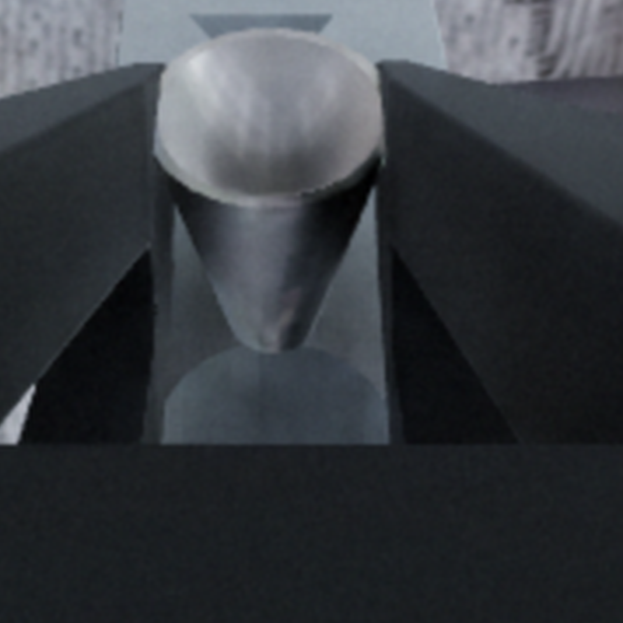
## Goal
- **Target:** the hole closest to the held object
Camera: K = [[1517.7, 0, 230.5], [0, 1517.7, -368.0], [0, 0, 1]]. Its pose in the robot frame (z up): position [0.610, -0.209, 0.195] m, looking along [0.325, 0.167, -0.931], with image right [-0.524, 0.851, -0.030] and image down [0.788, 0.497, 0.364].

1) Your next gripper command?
Swing the held object's back end 4° away from the camera, pivoting on its leading end. Shift the held object 5 mm towards the camera. Then slide it straight in.
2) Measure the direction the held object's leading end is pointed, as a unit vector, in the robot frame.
[0.85, 0.53, -0.07]
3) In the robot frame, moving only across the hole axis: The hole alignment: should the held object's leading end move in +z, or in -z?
+z
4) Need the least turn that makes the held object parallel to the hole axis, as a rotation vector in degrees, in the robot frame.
[2, -3, -1]
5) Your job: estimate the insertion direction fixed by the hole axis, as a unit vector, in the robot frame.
[0.86, 0.52, 0.00]
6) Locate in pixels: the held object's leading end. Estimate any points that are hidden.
[272, 321]
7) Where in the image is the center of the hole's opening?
[277, 439]
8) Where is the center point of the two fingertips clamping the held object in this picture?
[274, 151]
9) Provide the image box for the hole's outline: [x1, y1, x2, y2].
[155, 342, 400, 551]
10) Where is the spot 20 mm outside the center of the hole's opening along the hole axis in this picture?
[283, 198]
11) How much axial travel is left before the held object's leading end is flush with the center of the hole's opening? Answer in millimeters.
5 mm
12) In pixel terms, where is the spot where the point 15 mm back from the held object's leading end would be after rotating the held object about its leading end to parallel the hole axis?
[276, 143]
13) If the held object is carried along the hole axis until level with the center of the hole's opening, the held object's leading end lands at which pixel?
[270, 371]
